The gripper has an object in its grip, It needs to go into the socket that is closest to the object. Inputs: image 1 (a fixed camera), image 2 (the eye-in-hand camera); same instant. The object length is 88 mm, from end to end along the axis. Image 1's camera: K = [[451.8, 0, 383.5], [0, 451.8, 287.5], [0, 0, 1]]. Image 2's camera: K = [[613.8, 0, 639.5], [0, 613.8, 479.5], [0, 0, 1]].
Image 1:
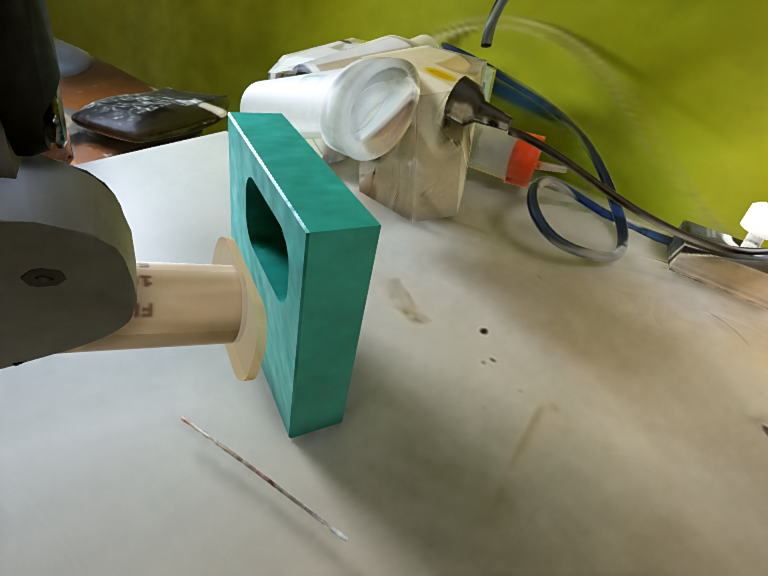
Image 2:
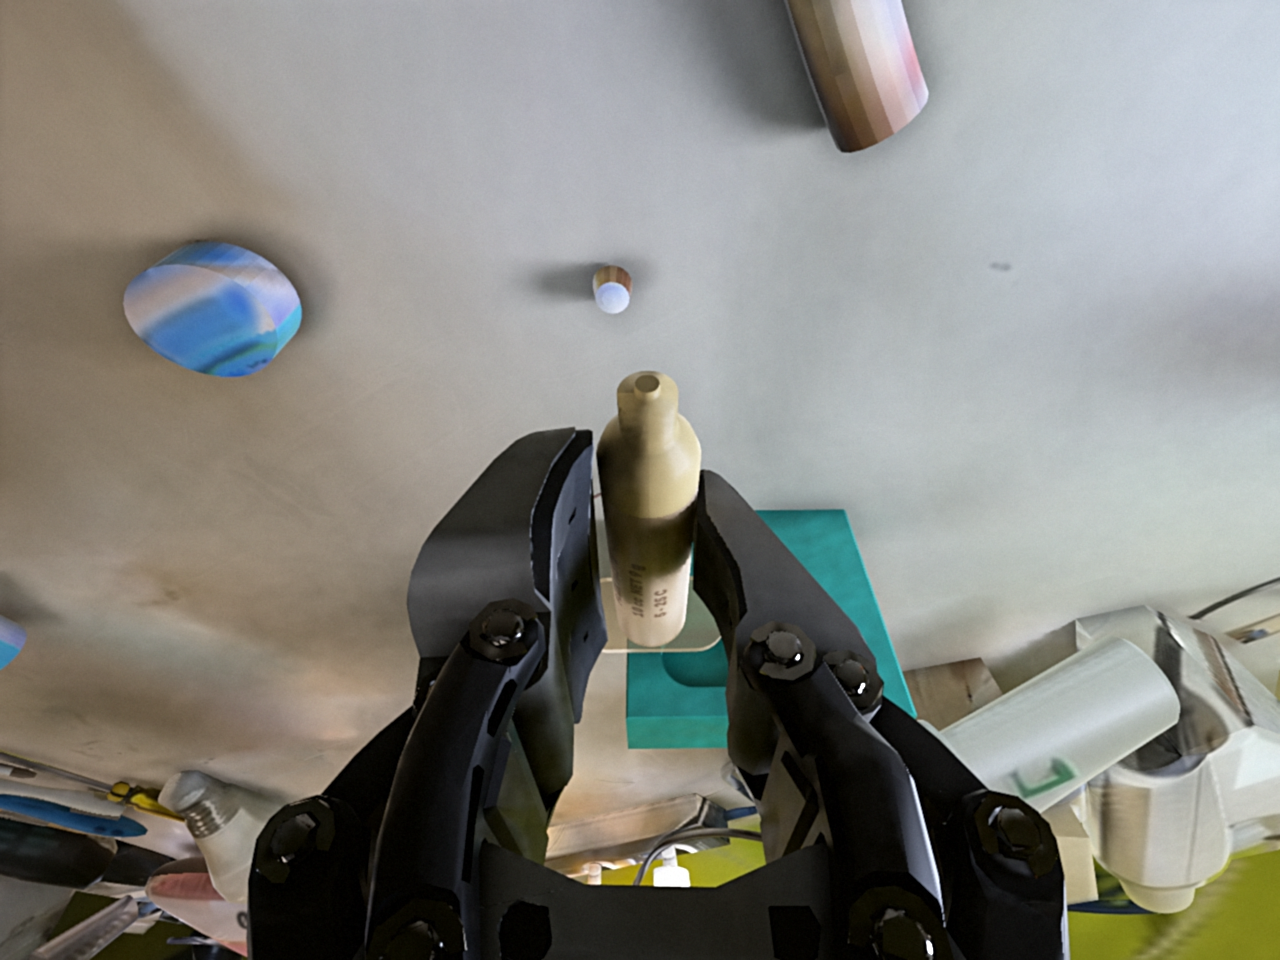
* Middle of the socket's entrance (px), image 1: [264, 237]
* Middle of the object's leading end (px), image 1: [239, 304]
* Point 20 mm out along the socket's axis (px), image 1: [188, 245]
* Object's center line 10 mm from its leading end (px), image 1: [194, 304]
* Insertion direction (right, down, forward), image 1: [0.87, -0.15, 0.46]
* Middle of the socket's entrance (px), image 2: [736, 647]
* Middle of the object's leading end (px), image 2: [650, 615]
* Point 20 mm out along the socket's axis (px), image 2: [742, 605]
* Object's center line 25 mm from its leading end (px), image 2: [650, 572]
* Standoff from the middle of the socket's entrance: 13 mm
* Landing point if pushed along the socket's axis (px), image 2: [651, 641]
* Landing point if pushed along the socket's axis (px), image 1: [290, 295]

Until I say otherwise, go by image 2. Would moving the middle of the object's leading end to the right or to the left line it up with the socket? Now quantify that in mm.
Right, 24 mm

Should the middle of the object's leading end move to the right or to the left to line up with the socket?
Right

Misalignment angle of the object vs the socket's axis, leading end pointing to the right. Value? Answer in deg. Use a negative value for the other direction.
-1.5

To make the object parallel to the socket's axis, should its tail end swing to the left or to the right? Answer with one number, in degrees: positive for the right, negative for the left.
-1.5

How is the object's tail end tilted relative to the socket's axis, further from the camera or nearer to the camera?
Nearer

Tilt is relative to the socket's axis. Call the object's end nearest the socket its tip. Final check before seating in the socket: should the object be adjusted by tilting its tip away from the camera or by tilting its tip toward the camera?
It should be adjusted by tilting its tip 11.9° toward the camera.

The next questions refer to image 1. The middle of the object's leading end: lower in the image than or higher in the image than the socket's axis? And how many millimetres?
Lower, 16 mm
